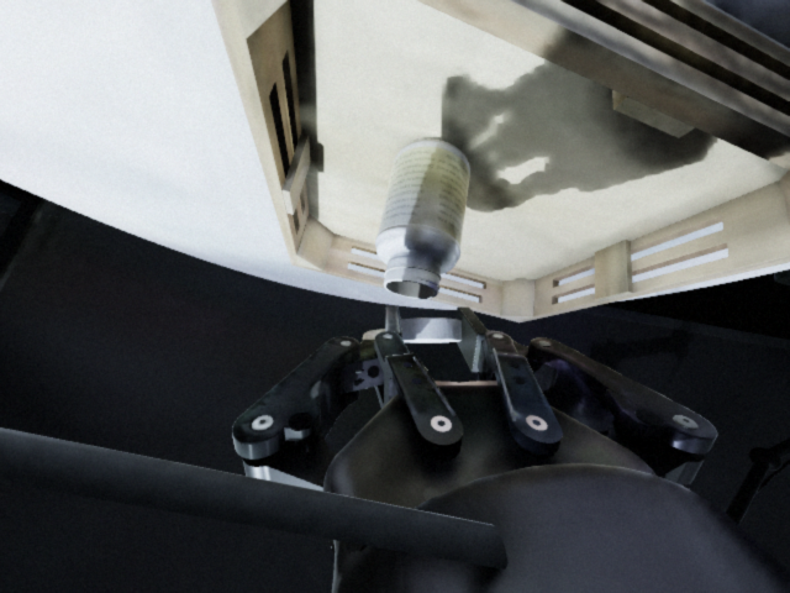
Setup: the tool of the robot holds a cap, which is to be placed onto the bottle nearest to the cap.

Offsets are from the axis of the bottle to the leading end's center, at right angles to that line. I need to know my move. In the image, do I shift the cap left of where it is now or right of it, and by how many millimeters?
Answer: Left of it, 14 mm

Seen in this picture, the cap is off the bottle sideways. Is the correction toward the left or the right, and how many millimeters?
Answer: Toward the left, 14 mm

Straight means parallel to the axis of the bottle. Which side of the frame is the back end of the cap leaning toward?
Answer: Right

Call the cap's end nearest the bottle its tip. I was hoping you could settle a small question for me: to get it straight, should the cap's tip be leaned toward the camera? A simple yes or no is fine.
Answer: No

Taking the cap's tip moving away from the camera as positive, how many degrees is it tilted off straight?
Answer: -5.1°
